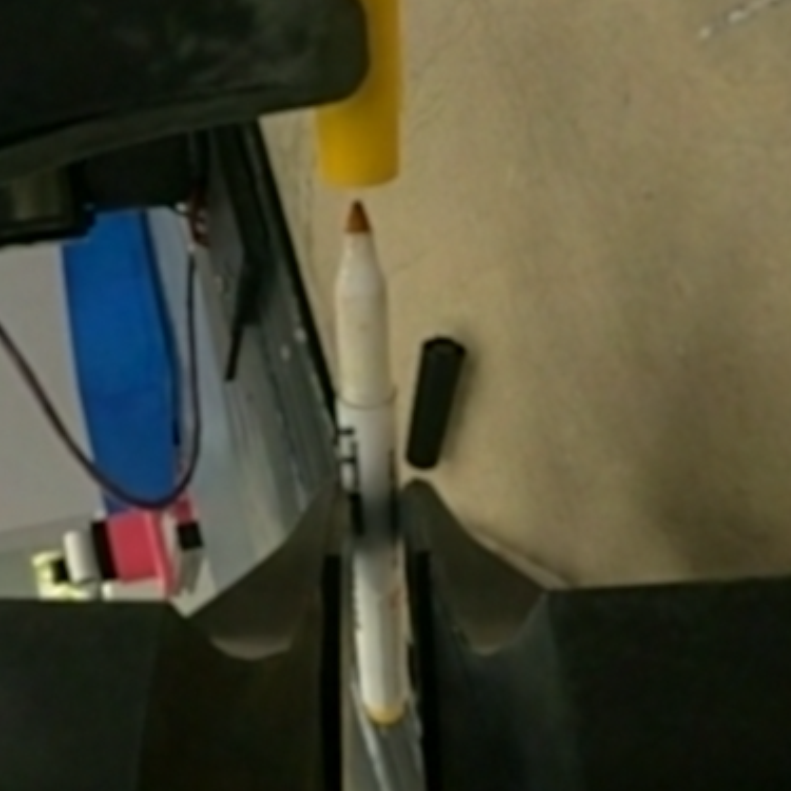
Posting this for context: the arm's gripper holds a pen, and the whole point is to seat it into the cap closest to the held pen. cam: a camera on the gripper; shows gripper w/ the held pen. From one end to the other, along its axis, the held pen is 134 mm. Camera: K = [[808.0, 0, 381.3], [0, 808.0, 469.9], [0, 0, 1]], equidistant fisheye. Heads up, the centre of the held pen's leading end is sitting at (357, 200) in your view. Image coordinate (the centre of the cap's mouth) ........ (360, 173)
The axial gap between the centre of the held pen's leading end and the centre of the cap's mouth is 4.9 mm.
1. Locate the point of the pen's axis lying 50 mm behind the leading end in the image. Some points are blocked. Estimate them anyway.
(371, 464)

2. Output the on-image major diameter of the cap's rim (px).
69 px

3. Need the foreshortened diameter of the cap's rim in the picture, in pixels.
25 px

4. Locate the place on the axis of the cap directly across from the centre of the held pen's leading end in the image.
(361, 206)

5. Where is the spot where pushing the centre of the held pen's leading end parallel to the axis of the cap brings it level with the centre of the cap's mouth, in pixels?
(355, 167)

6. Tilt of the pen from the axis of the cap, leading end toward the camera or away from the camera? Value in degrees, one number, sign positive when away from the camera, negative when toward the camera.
-1

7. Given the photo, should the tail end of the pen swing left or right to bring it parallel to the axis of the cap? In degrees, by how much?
0°

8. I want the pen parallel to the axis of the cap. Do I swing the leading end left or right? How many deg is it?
0°

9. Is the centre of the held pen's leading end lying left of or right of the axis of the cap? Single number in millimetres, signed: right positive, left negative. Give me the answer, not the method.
-0.6

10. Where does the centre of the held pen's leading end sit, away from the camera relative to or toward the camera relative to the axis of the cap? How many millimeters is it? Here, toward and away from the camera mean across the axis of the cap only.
away, 2.3 mm

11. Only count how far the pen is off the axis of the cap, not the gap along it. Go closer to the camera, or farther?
Closer.

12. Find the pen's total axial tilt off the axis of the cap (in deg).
1°
